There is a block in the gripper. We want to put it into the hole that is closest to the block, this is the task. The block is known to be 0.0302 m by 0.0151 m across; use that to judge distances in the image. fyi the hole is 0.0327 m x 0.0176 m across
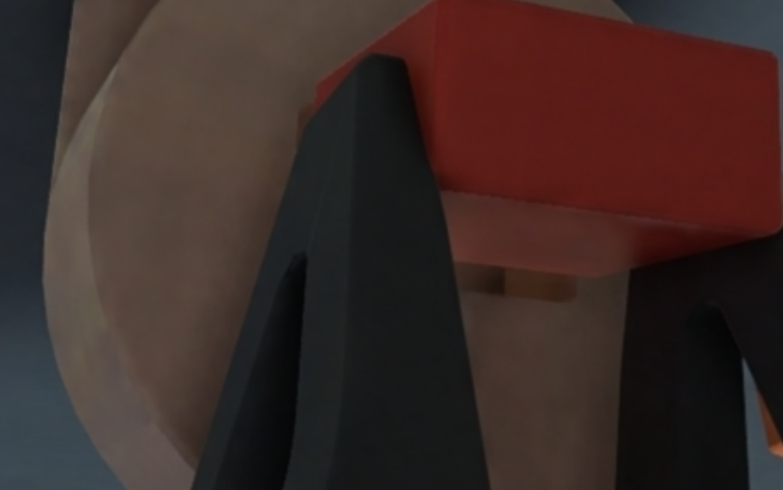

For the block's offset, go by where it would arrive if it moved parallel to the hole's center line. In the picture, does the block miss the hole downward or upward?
It misses downward in the picture.

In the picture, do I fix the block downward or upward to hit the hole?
Fix it upward in the picture.

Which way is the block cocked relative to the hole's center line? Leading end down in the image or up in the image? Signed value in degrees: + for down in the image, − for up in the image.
-6

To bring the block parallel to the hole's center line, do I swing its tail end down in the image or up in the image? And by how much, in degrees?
6 degrees up

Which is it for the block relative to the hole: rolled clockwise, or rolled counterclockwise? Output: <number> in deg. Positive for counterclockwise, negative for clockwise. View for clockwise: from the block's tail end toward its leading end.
1

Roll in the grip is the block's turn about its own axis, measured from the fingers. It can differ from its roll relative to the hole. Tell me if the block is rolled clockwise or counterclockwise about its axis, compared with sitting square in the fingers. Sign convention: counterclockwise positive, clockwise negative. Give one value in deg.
0
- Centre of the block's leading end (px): (460, 181)
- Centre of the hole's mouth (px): (440, 204)
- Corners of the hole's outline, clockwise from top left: (299, 100), (575, 148), (577, 304), (285, 268)
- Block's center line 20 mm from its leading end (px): (561, 138)
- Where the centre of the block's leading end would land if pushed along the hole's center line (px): (389, 229)
